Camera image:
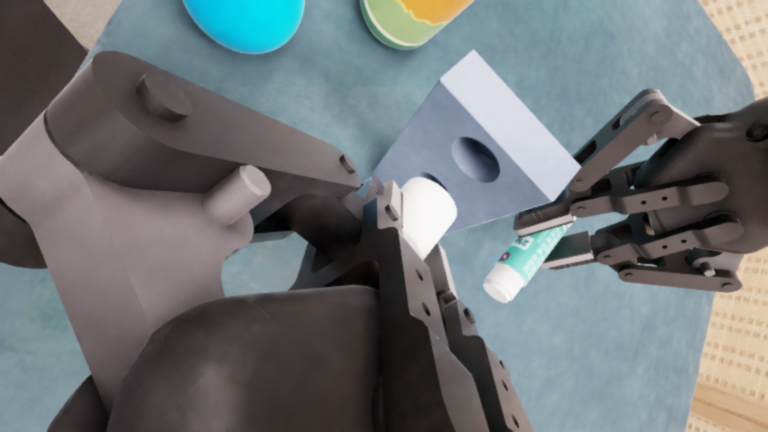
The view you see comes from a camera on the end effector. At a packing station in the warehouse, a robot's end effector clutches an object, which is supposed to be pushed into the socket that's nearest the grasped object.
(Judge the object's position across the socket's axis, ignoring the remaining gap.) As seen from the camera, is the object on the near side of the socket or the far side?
near
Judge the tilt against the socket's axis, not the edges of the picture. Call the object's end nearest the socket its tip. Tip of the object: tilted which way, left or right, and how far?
3° to the left
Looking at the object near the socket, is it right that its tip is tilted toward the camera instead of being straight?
No
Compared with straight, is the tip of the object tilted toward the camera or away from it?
The tip is tilted 9° away from the camera.
